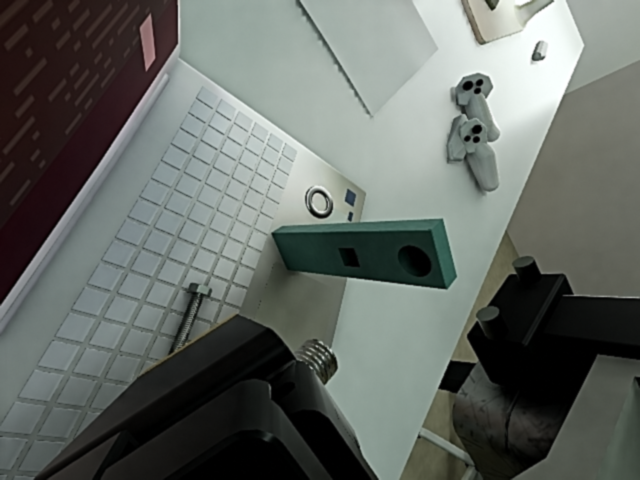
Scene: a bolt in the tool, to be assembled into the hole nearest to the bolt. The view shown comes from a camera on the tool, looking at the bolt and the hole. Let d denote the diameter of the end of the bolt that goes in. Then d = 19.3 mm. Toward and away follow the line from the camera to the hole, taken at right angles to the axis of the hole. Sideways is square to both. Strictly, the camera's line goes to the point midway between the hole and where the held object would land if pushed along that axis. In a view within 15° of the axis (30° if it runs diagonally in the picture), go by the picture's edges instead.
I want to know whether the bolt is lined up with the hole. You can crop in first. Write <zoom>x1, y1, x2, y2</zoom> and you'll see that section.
<zoom>280, 220, 480, 420</zoom>
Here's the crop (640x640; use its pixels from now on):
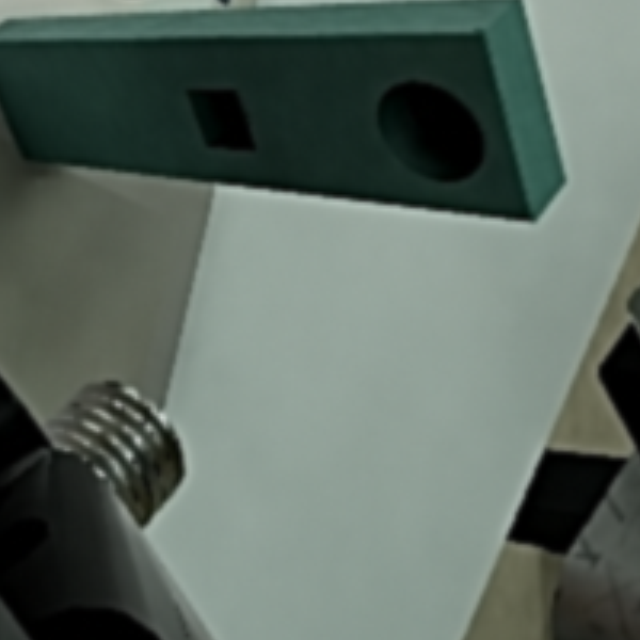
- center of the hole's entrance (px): (428, 132)
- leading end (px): (137, 430)
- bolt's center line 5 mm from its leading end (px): (115, 454)
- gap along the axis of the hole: 86.0 mm
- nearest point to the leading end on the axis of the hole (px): (139, 433)
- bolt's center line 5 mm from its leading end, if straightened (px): (114, 454)
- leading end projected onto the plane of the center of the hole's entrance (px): (427, 130)

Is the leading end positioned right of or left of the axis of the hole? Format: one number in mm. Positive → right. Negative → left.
-0.5

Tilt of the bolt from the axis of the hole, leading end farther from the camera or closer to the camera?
farther

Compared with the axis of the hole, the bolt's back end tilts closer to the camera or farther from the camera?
closer
